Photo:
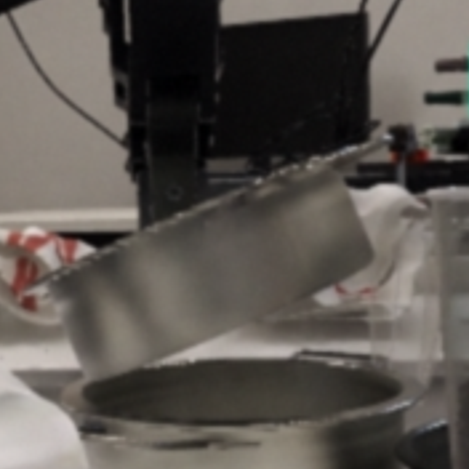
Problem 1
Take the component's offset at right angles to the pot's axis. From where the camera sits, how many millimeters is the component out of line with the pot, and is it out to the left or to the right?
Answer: 2.2 mm, to the left
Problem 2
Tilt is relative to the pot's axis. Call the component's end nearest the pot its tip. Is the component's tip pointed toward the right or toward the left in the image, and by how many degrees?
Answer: Toward the right, 22°
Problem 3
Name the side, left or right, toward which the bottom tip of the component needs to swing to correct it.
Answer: left
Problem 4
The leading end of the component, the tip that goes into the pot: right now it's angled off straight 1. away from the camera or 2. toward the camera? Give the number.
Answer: 2
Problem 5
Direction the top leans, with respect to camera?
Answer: Away from the camera.
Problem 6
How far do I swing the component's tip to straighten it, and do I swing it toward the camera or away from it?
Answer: 4°, away from the camera
